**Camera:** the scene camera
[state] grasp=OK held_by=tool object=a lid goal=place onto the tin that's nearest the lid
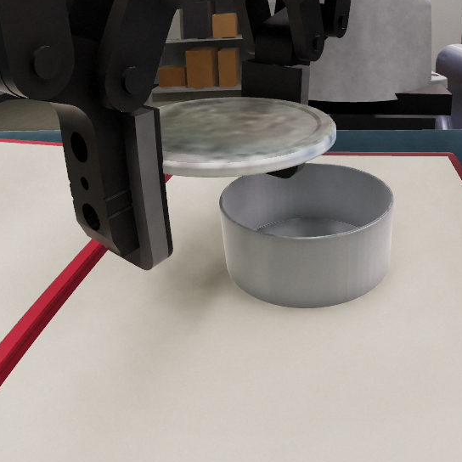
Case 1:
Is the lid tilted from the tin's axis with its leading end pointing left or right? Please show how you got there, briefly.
Leading end at [226, 134]
10 mm back along its center line: [224, 97]
If it were straight, that would be at [223, 97]
The difference has a component of 1.0 px right
At about 3.8 px/mm, that's 1.0 / 3.8 = 0.3 mm
Its top leans asin(0.3 / 10) = 2° that way, so its leading end points left
Answer: left

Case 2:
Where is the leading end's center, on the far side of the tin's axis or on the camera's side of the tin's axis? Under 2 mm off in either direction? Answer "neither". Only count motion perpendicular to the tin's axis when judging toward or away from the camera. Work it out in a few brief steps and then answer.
Leading end at [226, 134], tin at [306, 193]
Gap along the axis ≈ 27.2 mm
Pushed straight on, it lands at [234, 224]
Its miss has a component of 26.7 px towards the camera
Scale that way ≈ 1.46 px/mm
Offset = 26.7 / 1.46 = 18.3 mm
Answer: camera's side

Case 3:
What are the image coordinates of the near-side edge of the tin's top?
[316, 238]

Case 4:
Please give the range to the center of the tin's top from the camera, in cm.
14.6 cm

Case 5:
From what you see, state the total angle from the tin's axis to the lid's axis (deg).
2
